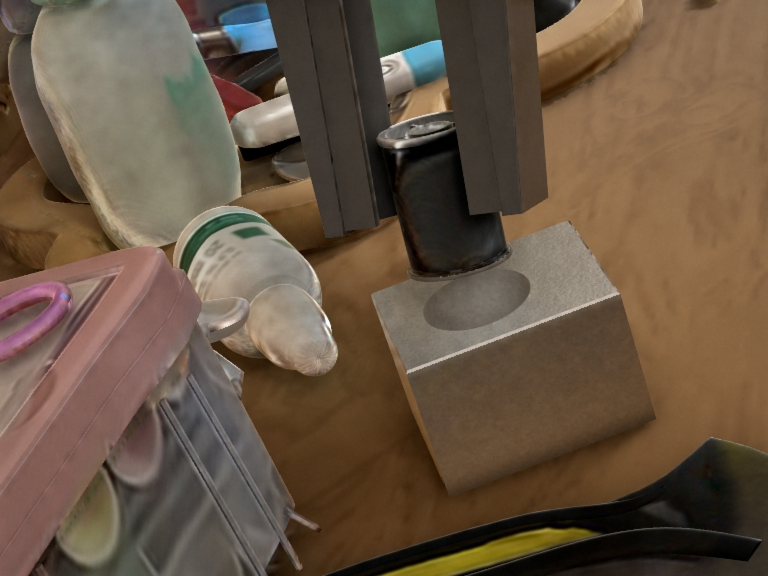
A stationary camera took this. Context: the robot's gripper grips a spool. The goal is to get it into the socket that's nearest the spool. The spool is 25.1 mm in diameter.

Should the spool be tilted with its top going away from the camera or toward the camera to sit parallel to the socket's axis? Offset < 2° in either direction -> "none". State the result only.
toward
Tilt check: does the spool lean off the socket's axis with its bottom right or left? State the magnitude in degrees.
left, 5°
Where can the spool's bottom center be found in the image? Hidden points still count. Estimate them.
(460, 262)
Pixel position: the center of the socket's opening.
(476, 299)
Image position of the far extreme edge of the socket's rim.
(468, 274)
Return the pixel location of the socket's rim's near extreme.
(485, 325)
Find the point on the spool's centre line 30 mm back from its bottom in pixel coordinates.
(431, 140)
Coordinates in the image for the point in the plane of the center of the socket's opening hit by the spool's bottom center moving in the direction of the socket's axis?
(473, 301)
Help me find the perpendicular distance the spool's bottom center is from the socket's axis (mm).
1.0 mm
